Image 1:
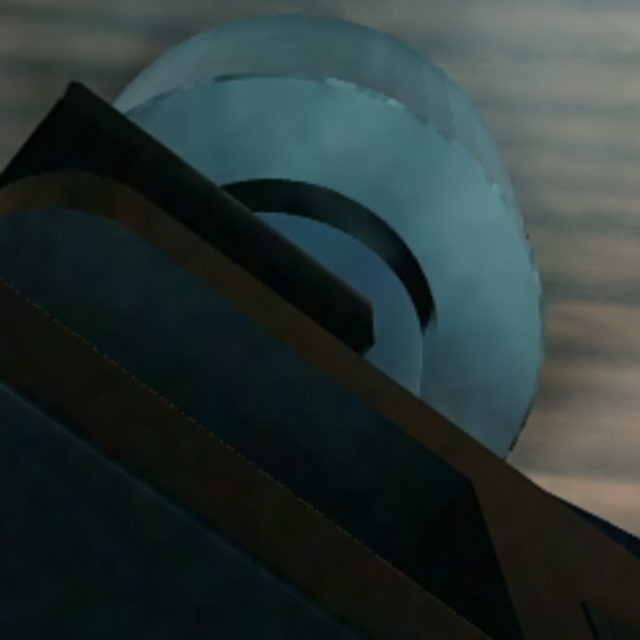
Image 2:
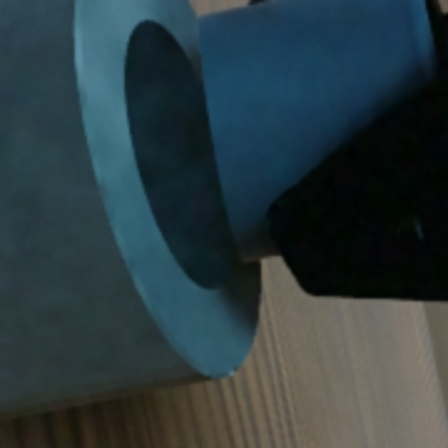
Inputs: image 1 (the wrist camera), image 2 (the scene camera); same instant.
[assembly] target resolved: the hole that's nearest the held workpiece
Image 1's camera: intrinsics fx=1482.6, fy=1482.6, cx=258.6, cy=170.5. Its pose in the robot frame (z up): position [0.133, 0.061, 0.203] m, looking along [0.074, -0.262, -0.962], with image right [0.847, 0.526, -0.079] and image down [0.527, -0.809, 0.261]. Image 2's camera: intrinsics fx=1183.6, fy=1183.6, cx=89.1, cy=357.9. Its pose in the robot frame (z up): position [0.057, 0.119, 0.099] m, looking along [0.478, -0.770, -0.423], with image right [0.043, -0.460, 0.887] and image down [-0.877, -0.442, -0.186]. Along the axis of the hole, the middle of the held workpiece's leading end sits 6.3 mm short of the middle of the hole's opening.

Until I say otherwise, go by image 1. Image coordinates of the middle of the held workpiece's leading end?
x=272, y=343

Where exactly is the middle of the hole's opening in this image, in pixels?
x=273, y=336

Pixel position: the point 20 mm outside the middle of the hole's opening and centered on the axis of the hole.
x=259, y=411

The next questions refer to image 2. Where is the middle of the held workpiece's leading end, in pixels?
x=223, y=140

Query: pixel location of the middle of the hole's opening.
x=184, y=156

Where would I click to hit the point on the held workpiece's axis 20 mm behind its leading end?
x=380, y=109

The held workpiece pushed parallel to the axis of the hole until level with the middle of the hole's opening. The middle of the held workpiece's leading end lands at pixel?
x=179, y=153

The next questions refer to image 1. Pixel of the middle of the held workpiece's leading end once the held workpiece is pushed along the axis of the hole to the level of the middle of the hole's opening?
x=276, y=322

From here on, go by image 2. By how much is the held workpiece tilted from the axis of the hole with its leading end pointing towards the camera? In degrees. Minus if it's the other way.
12

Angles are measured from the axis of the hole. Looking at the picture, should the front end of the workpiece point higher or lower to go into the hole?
lower

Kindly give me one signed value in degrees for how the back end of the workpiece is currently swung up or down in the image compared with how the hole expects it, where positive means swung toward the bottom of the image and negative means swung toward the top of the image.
+5°

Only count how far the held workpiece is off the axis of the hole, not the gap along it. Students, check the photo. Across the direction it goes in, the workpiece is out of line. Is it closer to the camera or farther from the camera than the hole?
Closer

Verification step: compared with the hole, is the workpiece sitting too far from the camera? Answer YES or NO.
NO

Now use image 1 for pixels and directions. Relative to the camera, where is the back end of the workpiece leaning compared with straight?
Away from the camera

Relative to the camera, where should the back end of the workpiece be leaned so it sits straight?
Toward the camera
